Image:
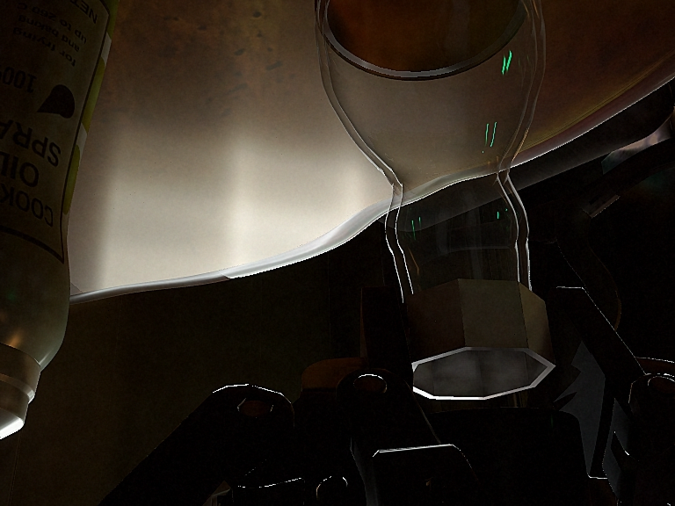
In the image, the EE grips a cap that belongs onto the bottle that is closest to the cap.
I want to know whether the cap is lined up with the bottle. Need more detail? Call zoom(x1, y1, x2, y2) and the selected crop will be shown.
zoom(370, 246, 630, 506)
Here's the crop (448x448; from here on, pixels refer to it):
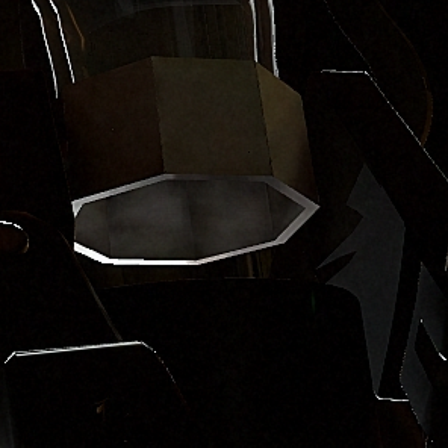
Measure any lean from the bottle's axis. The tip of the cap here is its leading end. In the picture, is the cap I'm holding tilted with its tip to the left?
No
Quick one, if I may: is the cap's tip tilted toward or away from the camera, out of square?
Toward
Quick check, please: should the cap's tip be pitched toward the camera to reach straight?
No
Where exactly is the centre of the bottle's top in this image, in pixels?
(183, 222)
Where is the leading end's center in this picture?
(195, 305)
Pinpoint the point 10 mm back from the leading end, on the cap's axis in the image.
(203, 399)
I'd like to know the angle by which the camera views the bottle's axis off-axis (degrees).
70°
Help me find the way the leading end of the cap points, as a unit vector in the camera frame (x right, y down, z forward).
[-0.02, -0.93, 0.37]
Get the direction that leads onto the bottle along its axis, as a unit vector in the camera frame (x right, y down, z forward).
[-0.03, -0.87, 0.49]
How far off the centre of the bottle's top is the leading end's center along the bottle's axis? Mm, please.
9.4 mm
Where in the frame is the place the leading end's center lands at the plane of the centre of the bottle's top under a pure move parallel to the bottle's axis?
(185, 224)
